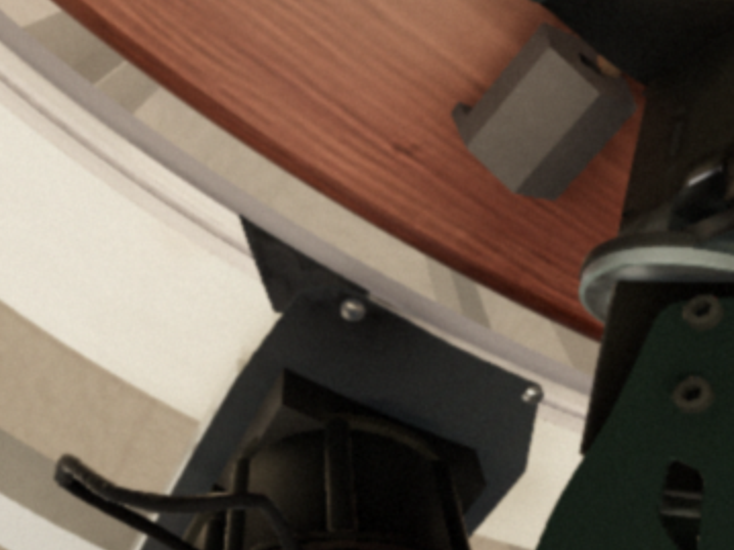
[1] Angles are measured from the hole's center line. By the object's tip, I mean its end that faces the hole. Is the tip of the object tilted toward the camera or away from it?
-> away
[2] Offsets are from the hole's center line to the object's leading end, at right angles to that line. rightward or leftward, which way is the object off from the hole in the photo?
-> rightward
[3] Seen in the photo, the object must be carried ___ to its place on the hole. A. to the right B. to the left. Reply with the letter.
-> B
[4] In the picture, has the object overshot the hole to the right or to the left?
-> It has overshot to the right.
